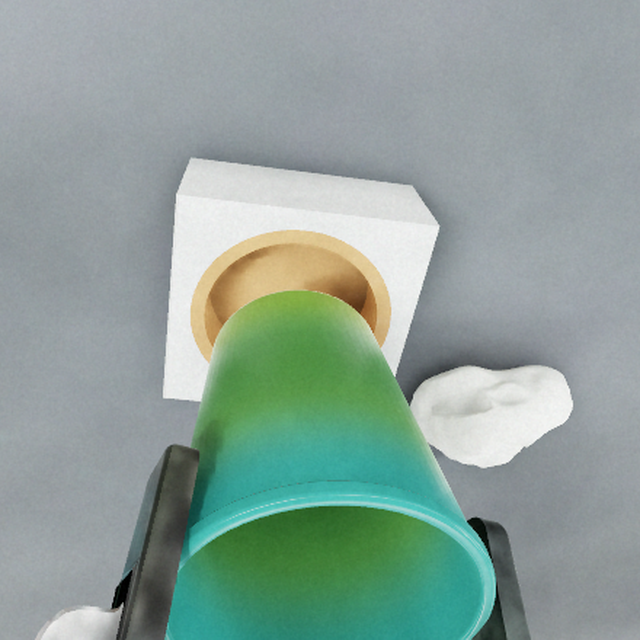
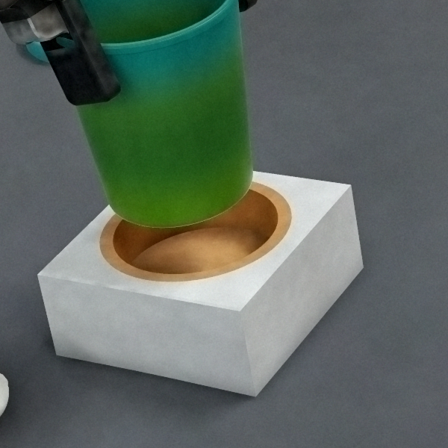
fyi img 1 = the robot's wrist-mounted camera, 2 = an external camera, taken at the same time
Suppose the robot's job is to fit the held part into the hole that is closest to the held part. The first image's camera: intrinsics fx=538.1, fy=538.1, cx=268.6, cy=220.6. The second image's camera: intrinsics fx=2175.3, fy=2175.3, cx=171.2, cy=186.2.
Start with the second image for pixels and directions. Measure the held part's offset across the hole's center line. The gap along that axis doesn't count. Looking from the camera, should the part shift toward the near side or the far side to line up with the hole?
Near side

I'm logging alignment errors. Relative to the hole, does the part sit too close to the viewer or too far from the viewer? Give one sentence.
It sits too far from the viewer.

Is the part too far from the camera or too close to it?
Too far from the camera, by 0.8 mm.

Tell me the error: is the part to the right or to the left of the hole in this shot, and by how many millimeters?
To the left, 2.3 millimeters

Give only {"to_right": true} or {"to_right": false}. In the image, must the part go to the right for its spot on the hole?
{"to_right": true}
